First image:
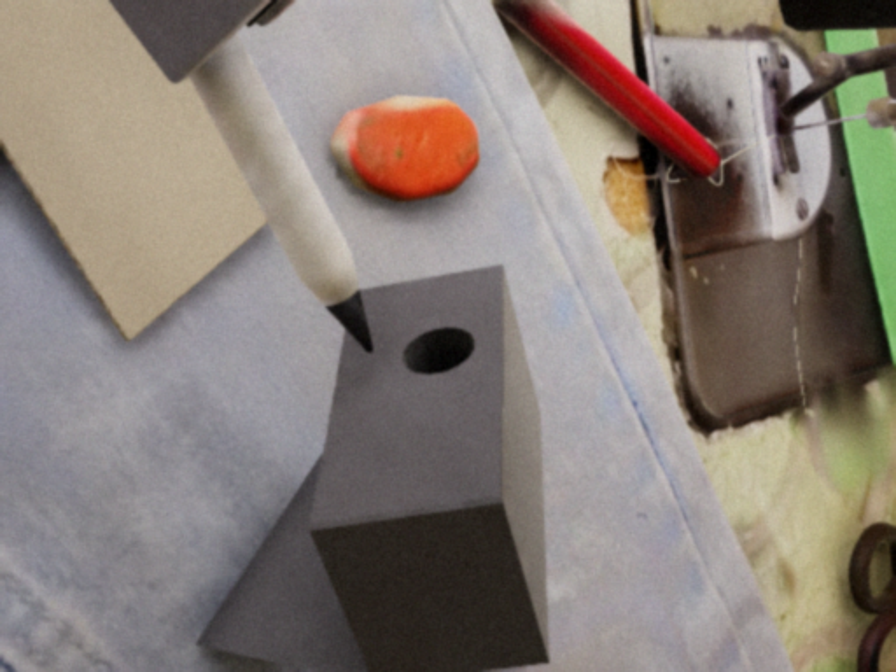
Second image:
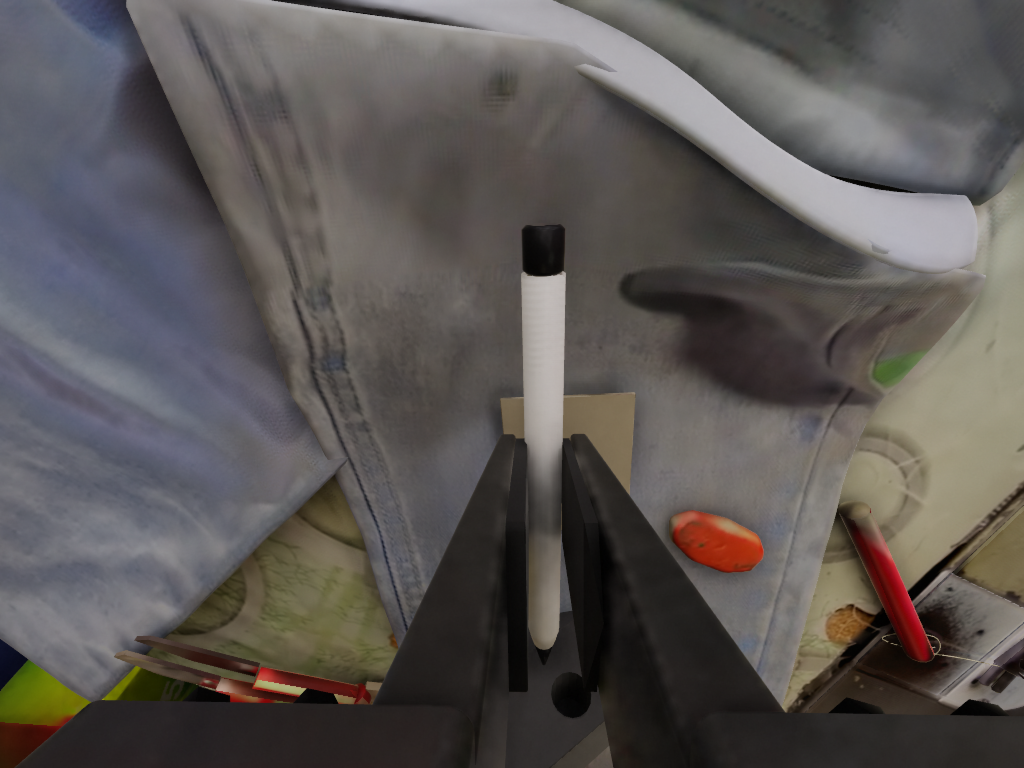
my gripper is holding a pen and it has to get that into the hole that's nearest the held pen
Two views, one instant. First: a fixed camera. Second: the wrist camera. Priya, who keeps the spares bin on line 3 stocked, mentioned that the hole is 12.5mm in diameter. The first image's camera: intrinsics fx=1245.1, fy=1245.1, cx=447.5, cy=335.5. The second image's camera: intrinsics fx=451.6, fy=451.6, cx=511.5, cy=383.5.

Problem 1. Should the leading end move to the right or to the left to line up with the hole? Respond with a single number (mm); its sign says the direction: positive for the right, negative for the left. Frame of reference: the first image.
+10.9
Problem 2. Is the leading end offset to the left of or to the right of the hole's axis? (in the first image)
left
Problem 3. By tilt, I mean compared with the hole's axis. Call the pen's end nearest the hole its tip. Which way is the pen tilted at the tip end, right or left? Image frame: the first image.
Right
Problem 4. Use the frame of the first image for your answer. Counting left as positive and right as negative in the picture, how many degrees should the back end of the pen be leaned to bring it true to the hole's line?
-9°
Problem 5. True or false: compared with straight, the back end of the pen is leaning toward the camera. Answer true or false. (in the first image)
false
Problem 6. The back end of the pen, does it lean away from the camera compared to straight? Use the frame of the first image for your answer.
Yes
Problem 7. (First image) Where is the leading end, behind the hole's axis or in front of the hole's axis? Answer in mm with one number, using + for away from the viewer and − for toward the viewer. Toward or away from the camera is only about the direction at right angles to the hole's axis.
-0.5
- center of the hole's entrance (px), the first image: [438, 350]
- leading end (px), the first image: [371, 353]
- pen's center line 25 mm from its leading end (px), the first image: [304, 226]
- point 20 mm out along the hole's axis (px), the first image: [409, 253]
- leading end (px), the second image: [543, 665]
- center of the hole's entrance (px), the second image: [571, 694]
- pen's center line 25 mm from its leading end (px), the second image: [543, 610]
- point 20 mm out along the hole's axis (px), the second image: [573, 667]
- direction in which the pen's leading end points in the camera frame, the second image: [0.03, 0.92, 0.39]
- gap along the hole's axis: 3.9 mm
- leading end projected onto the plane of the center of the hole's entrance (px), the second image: [543, 670]
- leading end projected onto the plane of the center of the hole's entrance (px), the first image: [378, 371]
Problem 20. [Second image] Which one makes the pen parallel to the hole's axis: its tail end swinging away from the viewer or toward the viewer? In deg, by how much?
13 degrees toward
